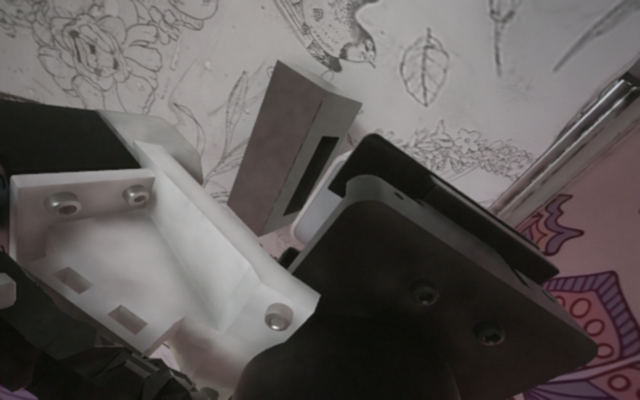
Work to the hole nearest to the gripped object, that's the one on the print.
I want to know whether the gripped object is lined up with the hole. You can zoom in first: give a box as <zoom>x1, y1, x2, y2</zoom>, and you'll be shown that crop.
<zoom>210, 50, 390, 230</zoom>
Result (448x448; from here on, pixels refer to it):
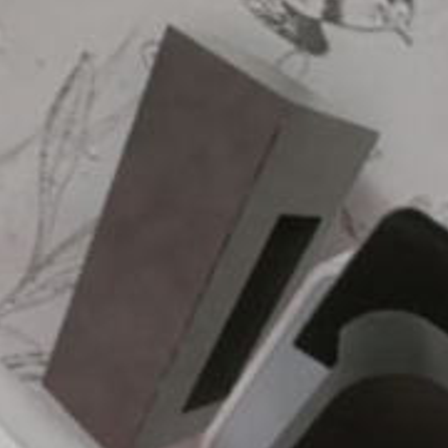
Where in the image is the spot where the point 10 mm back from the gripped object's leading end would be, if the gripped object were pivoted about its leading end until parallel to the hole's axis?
(295, 375)
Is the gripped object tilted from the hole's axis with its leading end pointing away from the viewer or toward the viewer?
toward
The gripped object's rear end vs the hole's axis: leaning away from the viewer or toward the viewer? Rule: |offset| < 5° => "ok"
away
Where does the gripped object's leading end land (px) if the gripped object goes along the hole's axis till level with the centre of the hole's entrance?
(217, 310)
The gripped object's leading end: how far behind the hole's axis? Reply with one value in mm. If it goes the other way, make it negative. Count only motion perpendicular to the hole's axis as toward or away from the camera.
-19
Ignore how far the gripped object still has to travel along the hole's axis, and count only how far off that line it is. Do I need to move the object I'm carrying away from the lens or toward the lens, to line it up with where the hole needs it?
I need to move it away from the lens.
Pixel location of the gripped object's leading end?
(266, 351)
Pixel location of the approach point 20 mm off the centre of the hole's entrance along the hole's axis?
(299, 360)
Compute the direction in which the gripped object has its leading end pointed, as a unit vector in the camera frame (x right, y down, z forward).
[-0.78, -0.61, 0.12]
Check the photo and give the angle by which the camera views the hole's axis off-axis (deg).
65
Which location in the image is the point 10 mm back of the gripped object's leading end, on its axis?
(298, 375)
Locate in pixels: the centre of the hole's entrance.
(249, 319)
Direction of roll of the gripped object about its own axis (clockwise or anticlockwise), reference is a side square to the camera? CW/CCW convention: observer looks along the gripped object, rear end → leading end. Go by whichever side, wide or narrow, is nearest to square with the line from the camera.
anticlockwise
